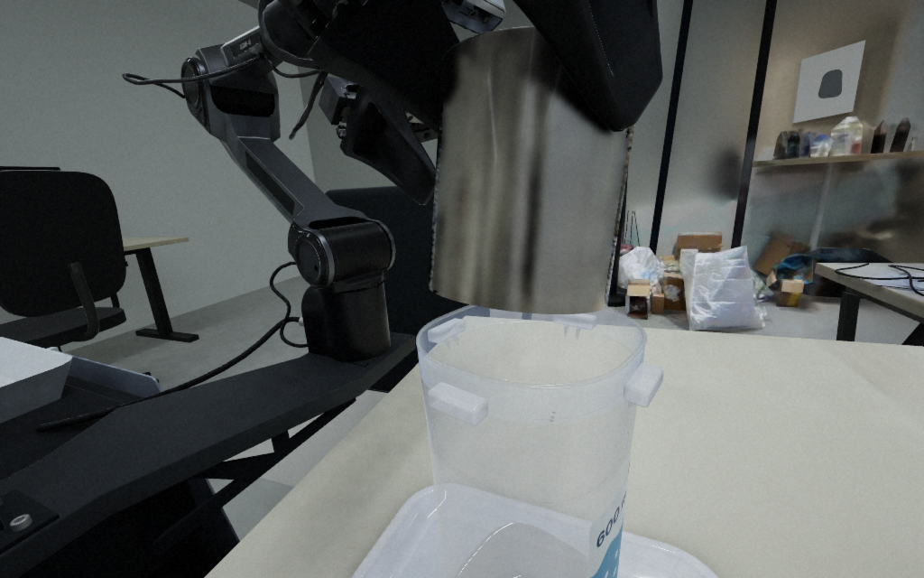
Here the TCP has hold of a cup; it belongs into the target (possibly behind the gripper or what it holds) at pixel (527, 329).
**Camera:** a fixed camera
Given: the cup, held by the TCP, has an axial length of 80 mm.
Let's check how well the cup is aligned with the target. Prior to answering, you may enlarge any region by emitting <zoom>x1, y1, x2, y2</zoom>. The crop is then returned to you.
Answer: <zoom>270, 0, 720, 450</zoom>
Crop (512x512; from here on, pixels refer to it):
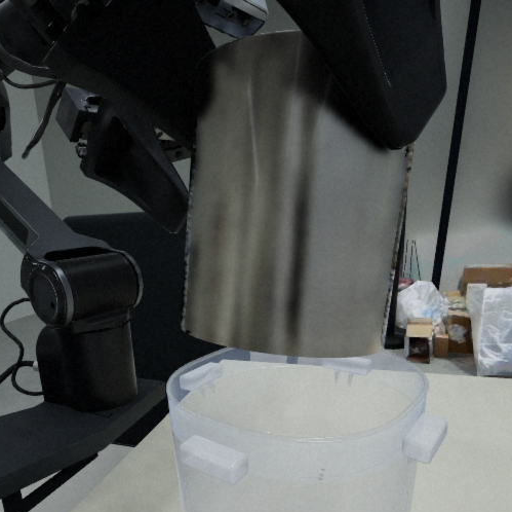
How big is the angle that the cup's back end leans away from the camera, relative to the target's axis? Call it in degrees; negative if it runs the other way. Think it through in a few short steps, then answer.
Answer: If it were straight, the cup would be seen about 74° from end-on
It's seen about 80° from end-on
Its back end leans 80 - 74 = 6° further from the camera, so its leading end points nearer to the camera
Answer: 6
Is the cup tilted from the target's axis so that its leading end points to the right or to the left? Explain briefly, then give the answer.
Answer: Leading end at [278, 331]
50 mm back along its center line: [294, 182]
If it were straight, that would be at [276, 180]
The difference has a component of 18.8 px to the right
At about 3.13 px/mm, that's 18.8 / 3.13 = 6.0 mm
Its back end leans asin(6.0 / 50) = 7° that way, so its leading end points to the left
Answer: left
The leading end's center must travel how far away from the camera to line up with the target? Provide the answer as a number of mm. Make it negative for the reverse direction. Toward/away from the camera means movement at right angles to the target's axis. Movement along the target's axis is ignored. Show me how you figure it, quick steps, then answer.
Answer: Leading end at [278, 331], target at [292, 374]
Gap along the axis ≈ 10.9 mm
Pushed straight in, it lands at [279, 361]
Its miss has a component of 13.4 px further from the camera
Scale that way ≈ 1.04 px/mm
Offset = 13.4 / 1.04 = 12.9 mm
Answer: -12.9
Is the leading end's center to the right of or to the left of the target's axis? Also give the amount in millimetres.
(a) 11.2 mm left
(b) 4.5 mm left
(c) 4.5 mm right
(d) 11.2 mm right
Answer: b
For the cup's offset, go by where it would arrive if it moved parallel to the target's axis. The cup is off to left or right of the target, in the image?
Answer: Left
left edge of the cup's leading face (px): [182, 321]
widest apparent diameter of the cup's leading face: 205 px
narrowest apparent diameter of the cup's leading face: 38 px
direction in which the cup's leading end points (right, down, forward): [-0.08, 0.98, 0.19]
